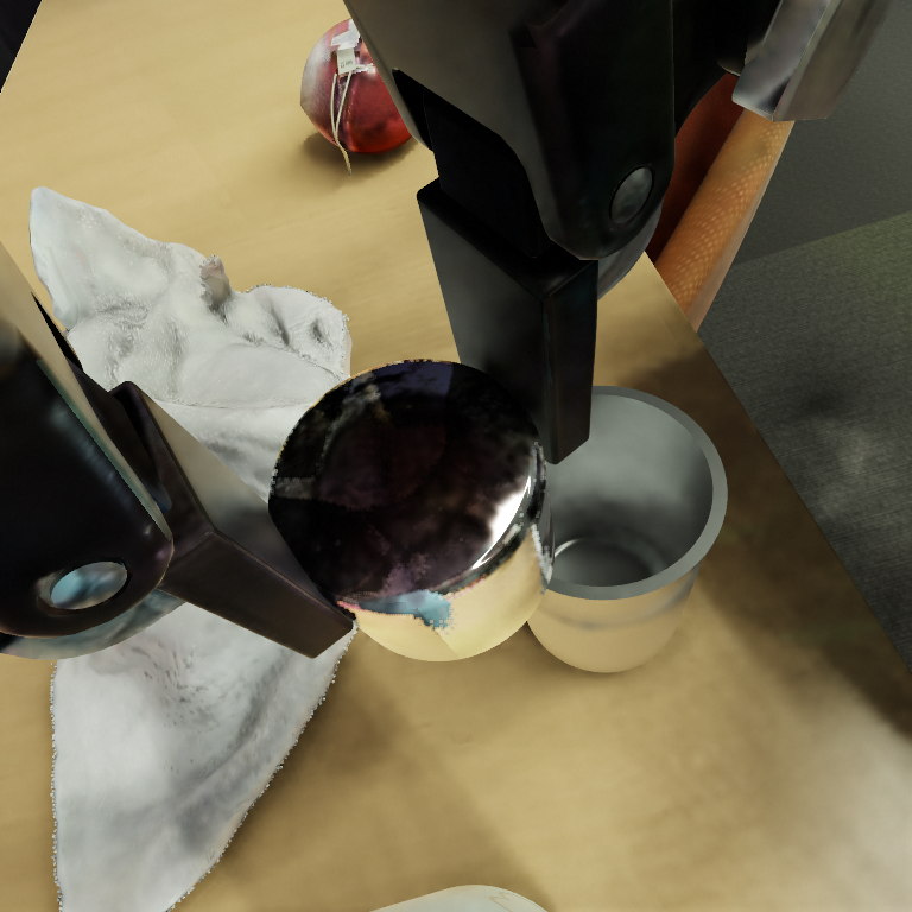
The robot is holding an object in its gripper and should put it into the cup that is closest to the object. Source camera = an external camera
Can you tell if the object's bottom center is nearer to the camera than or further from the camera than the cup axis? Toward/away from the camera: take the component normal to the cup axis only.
Nearer

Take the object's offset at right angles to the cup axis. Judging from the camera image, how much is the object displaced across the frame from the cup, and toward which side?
32.2 mm toward the left

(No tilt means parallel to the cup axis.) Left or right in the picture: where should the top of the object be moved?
Left

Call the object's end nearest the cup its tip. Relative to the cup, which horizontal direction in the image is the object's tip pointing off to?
Left

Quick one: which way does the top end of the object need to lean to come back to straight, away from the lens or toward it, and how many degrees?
Away from the lens, 3°
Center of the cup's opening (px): [596, 482]
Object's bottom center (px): [444, 549]
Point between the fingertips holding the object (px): [417, 500]
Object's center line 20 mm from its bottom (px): [418, 499]
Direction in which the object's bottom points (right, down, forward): [0.17, 0.49, 0.85]
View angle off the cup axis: 29°
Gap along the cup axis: 35.2 mm
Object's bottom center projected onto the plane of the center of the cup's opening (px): [479, 612]
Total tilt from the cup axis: 3°
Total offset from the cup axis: 41.2 mm
